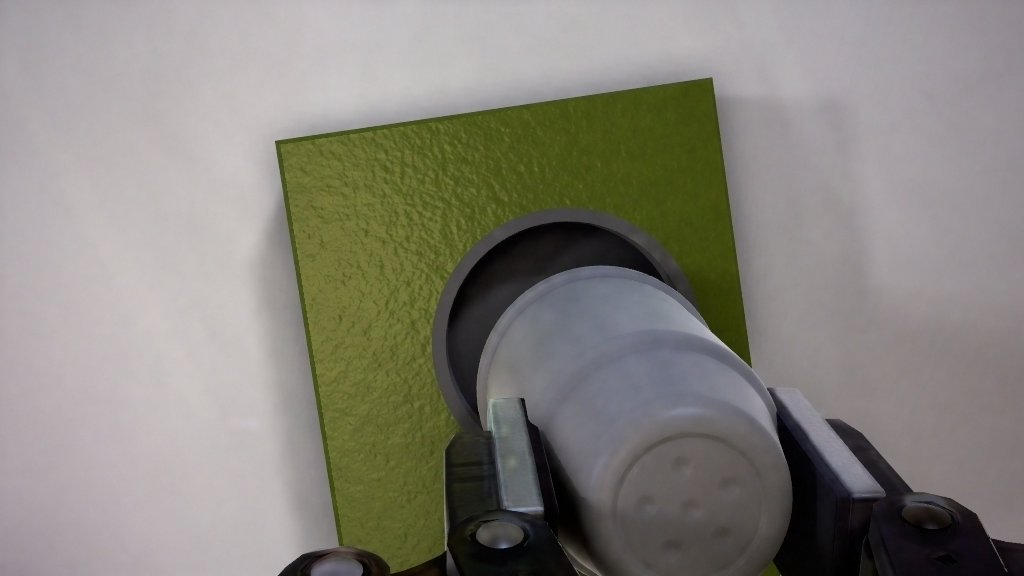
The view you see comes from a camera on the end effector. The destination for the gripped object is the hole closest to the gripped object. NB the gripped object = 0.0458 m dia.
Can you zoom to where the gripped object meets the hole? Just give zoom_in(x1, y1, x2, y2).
zoom_in(370, 6, 940, 576)
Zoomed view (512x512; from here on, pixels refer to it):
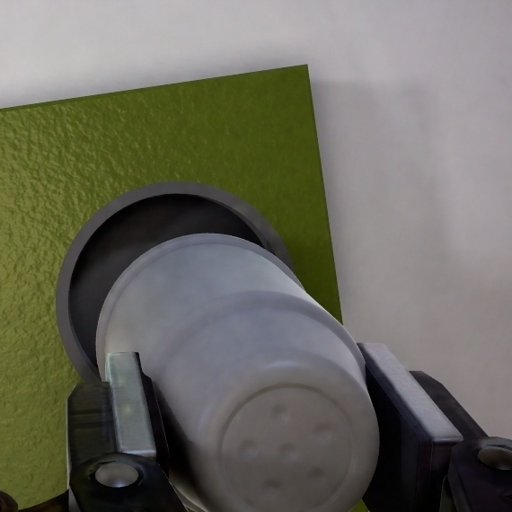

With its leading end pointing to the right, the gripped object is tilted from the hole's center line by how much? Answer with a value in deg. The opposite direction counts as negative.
-3

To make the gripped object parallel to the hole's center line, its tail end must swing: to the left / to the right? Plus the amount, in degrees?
3° left

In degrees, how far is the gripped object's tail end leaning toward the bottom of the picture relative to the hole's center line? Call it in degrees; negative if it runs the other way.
5

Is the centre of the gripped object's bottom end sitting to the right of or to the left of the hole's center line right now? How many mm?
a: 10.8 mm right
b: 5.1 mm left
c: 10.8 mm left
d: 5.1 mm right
d

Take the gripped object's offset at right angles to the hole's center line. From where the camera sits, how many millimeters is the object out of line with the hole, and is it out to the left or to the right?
5.1 mm, to the right

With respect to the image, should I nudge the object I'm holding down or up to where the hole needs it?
up

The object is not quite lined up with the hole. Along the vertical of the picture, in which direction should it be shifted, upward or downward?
Upward
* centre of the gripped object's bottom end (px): [204, 341]
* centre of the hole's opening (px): [177, 303]
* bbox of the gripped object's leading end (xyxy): [95, 232, 311, 446]
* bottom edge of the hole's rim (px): [177, 411]
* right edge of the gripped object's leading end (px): [311, 339]
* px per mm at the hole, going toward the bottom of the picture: 4.6
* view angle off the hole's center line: 7°
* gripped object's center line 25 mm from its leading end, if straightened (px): [219, 360]
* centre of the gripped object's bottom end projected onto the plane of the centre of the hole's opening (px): [200, 336]
